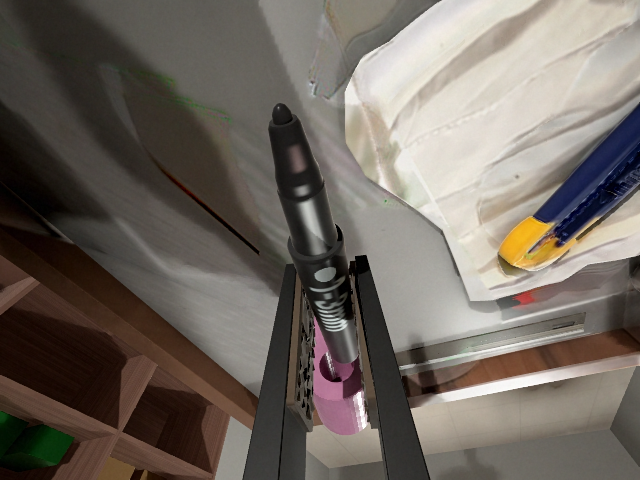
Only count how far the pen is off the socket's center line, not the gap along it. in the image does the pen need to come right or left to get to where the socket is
left
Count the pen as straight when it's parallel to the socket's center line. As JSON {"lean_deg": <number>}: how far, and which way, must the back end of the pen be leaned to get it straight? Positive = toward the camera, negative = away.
{"lean_deg": -14.3}
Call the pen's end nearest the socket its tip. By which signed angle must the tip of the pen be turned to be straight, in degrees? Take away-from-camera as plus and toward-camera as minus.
-14.3°
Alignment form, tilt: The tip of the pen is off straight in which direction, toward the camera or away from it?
The tip is off straight by 14.3° away from the camera.
